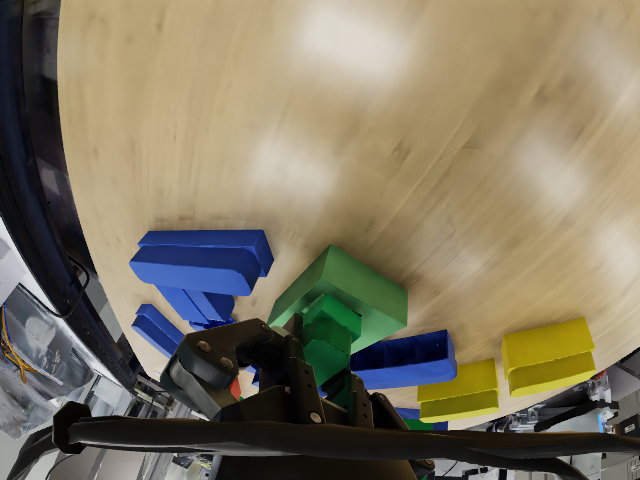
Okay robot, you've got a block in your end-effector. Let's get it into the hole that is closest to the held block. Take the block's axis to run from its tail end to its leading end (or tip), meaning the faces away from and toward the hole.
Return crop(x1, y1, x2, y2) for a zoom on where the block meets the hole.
crop(220, 240, 380, 400)
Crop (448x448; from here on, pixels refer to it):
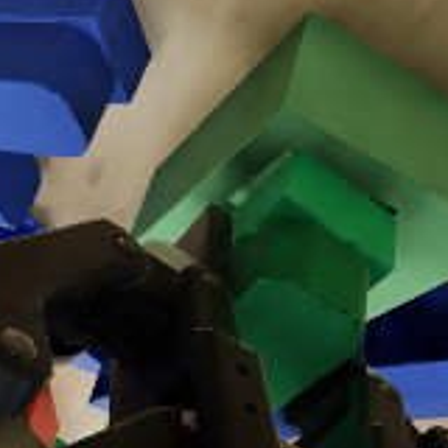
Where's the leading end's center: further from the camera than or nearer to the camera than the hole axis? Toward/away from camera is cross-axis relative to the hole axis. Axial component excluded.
Nearer
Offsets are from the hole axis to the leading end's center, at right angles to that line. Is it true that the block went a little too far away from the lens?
No
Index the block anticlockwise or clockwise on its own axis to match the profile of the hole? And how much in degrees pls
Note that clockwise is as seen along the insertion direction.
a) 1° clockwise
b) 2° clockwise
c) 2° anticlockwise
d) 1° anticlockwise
c
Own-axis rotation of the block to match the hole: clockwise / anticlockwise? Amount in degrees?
Anticlockwise, 2°
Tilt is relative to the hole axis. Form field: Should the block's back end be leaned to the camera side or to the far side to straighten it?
The back end should be leaned 19° to the far side.
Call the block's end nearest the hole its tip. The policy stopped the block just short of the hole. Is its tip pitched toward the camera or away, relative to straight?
Its tip is pitched away from the camera.
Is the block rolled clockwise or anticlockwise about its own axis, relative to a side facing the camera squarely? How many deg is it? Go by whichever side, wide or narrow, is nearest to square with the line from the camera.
Clockwise, 27°
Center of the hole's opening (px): [275, 231]
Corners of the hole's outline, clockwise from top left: [171, 245], [286, 150], [399, 211], [266, 292]
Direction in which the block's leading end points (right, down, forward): [0.15, -0.38, 0.92]
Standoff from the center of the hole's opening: 11.7 mm
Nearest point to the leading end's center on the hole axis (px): [266, 268]
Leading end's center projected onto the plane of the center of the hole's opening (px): [279, 219]
